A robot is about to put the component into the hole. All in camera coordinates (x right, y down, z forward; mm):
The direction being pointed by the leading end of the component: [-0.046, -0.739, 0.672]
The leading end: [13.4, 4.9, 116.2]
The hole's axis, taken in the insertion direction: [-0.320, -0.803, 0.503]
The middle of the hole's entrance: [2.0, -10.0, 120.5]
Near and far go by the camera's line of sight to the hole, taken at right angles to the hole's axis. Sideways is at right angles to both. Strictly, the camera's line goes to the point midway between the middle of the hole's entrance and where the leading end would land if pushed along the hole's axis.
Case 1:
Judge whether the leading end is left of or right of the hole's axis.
right

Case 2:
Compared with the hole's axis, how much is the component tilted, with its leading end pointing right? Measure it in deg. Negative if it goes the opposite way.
12

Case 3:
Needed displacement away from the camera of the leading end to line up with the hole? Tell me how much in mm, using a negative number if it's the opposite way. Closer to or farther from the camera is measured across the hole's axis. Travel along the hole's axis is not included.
-5.8

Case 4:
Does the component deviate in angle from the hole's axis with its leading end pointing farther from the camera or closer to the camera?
farther
